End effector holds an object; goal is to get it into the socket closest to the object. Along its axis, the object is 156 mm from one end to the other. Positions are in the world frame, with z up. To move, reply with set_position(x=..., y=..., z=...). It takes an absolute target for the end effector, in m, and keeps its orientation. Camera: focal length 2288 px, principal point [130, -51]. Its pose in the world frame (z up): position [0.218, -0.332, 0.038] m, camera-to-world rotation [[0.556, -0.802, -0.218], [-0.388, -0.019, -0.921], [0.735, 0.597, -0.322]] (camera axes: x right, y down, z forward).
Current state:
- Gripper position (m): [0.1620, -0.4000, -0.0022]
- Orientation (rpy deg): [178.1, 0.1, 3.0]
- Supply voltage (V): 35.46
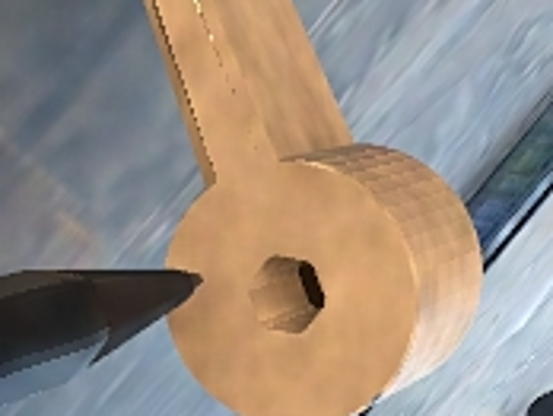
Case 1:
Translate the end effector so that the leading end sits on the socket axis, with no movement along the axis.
set_position(x=0.1618, y=-0.4000, z=0.0013)

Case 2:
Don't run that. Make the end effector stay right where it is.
set_position(x=0.1620, y=-0.4000, z=-0.0022)
